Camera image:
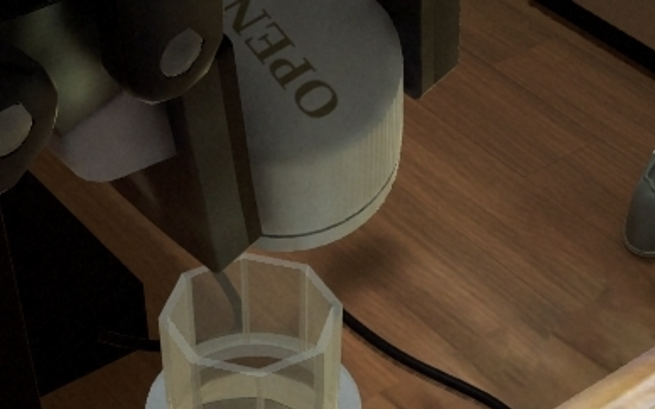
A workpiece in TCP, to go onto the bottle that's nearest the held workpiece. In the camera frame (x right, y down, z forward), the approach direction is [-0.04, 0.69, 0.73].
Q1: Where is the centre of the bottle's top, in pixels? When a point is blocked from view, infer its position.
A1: (251, 311)
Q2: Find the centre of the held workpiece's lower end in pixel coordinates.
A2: (284, 149)
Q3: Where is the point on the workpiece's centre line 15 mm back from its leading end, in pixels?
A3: (280, 83)
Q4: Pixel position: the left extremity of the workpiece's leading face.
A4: (167, 152)
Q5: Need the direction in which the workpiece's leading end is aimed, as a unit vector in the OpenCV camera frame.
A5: [-0.02, 0.36, 0.93]
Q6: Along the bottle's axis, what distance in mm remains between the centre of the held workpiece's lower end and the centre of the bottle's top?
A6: 21.0 mm
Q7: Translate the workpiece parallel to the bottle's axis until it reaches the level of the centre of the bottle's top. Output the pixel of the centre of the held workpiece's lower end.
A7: (284, 269)
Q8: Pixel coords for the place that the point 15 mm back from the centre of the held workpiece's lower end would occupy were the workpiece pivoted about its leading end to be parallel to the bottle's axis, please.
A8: (284, 50)
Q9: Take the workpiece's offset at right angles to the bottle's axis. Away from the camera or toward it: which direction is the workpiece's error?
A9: Away from the camera.
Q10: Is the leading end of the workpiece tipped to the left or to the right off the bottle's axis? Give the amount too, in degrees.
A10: 2° right
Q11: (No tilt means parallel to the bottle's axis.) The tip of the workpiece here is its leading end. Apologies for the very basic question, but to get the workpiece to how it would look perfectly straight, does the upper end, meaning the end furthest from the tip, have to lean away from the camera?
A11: Yes
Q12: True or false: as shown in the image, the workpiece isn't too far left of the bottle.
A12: True
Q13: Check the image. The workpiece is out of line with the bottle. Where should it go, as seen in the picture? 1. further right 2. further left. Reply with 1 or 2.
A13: 2
